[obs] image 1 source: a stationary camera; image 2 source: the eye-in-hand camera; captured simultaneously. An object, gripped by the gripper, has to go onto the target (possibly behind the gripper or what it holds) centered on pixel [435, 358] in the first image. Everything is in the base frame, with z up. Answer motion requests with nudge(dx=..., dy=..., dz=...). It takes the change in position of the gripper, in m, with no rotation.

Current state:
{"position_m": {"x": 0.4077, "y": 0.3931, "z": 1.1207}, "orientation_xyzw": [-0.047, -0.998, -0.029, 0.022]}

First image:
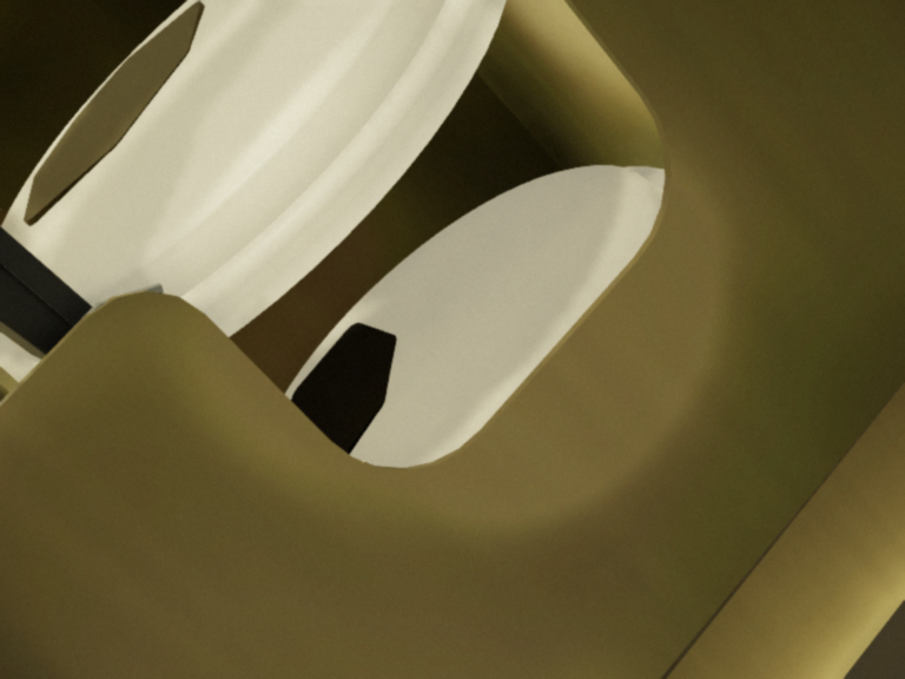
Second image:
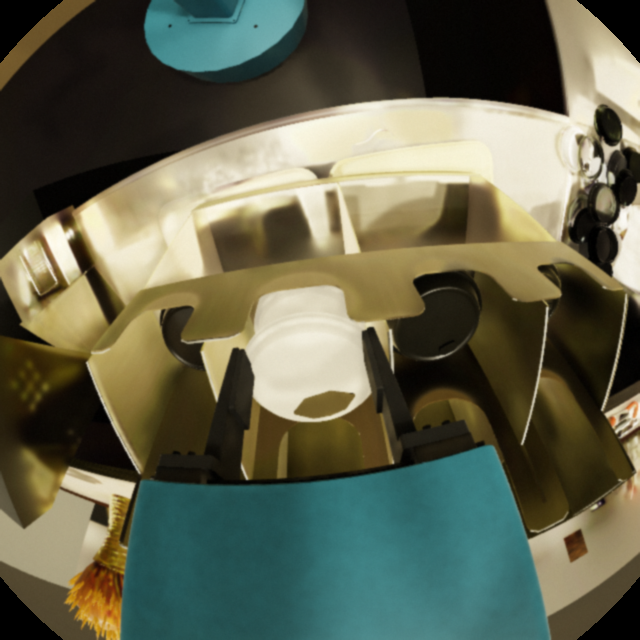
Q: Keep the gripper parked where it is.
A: nudge(dx=0.0000, dy=0.0000, dz=0.0000)
